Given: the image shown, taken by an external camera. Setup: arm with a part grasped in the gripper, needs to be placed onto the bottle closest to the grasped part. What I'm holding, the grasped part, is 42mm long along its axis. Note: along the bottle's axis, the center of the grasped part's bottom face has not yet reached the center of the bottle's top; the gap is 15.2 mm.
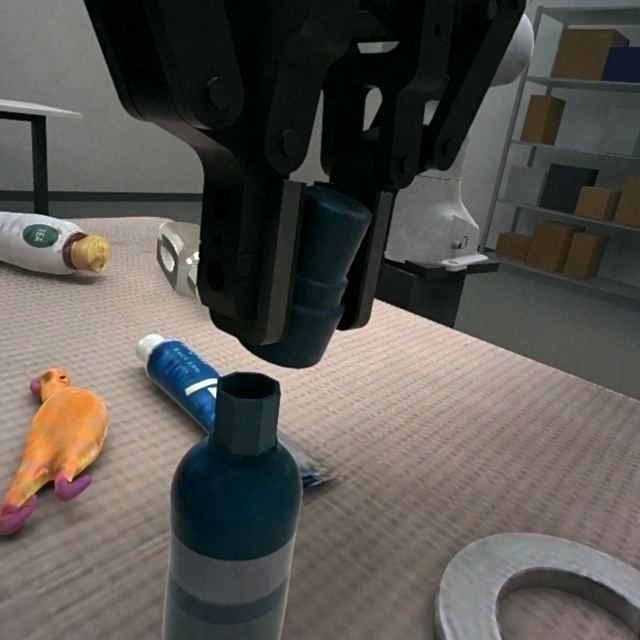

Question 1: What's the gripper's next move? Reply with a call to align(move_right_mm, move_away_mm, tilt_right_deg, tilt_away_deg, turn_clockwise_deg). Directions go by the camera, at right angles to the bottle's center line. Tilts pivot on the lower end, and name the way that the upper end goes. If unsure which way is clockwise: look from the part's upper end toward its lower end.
align(-6.6, 3.1, -12, 9, 0)
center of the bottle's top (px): (249, 385)
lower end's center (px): (278, 342)
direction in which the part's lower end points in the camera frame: [-0.35, 0.82, 0.45]
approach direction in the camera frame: [-0.14, 0.93, 0.33]
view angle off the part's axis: 59 degrees
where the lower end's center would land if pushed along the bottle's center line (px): (272, 393)
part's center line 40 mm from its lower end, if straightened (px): (296, 191)
